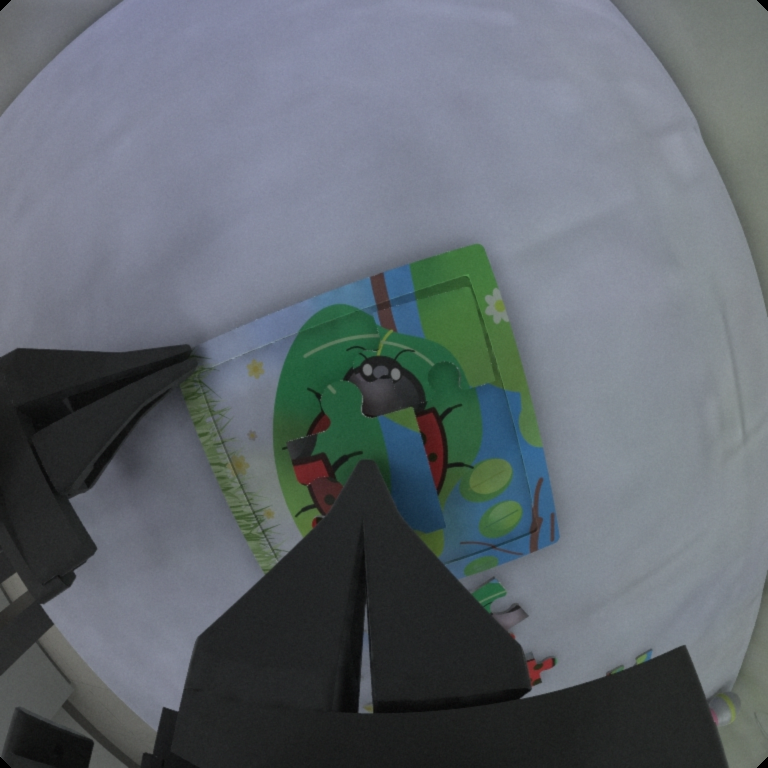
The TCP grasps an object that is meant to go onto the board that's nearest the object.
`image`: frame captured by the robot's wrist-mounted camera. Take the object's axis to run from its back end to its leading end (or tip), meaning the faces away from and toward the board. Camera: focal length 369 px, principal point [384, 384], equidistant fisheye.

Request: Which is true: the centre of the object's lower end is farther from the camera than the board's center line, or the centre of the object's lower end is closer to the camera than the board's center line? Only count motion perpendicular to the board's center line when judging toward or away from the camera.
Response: closer
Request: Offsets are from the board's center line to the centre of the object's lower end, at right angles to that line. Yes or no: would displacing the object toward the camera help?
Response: No
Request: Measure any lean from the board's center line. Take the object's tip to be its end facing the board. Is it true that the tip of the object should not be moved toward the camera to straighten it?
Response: No
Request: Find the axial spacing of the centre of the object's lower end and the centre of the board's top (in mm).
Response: 42.3
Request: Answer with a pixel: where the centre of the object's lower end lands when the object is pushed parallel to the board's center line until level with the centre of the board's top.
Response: [372, 447]
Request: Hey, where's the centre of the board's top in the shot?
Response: [373, 460]
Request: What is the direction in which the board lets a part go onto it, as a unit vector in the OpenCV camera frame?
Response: [0.01, -0.13, 0.99]
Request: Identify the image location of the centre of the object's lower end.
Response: [366, 485]
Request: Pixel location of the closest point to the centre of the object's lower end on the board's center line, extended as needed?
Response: [368, 503]
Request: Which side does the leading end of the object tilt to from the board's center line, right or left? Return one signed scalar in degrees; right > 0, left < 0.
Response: 0
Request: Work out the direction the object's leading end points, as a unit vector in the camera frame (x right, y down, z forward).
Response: [-0.02, 0.07, 1.00]
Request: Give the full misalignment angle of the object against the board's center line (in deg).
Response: 12
